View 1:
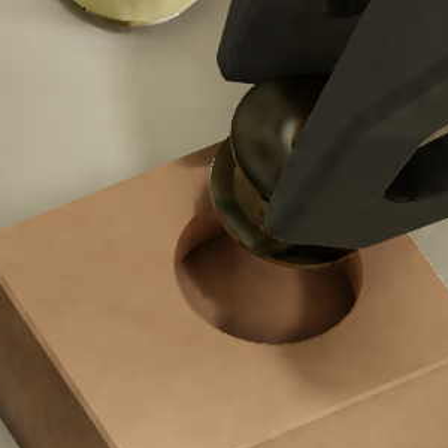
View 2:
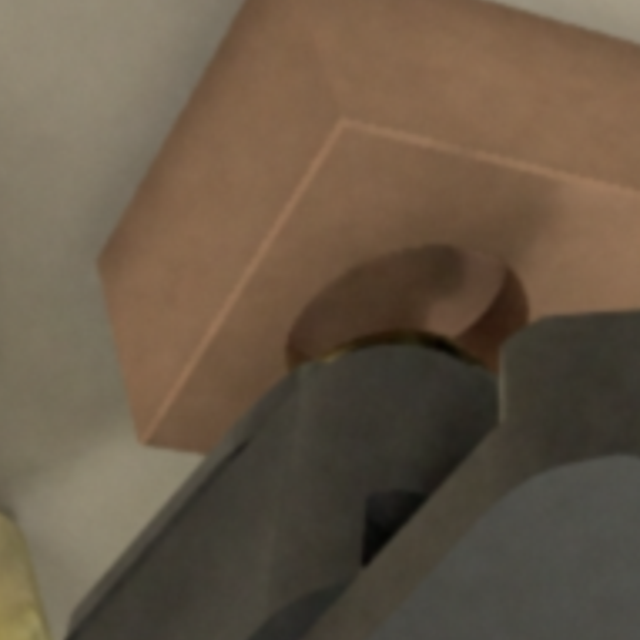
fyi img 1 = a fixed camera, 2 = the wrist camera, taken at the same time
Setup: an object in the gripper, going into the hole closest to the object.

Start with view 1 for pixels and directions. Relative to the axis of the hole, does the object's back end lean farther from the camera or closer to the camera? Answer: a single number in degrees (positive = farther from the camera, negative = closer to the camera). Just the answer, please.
-4.7

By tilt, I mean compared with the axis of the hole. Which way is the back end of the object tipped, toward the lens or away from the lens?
Toward the lens
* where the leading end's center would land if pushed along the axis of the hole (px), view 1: [285, 241]
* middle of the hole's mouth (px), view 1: [268, 267]
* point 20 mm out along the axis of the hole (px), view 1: [285, 163]
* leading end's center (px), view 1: [293, 194]
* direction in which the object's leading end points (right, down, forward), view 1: [-0.22, 0.49, 0.84]

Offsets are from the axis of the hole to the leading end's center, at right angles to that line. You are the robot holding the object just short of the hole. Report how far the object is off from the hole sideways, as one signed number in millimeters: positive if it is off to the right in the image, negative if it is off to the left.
+1.5 mm

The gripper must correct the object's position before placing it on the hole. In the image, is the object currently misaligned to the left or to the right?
To the right

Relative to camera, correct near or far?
Near

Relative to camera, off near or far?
Far

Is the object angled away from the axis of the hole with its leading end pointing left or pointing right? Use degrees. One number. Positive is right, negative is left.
-8.8

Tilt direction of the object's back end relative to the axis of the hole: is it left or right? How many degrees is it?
8.8° right
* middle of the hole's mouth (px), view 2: [408, 336]
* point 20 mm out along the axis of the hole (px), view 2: [467, 507]
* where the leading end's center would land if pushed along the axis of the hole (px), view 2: [360, 347]
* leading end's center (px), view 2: [385, 424]
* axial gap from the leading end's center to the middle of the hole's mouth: 9.2 mm

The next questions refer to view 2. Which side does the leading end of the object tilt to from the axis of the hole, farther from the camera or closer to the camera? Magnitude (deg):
9.6° farther

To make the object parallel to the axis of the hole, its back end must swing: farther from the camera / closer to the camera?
farther
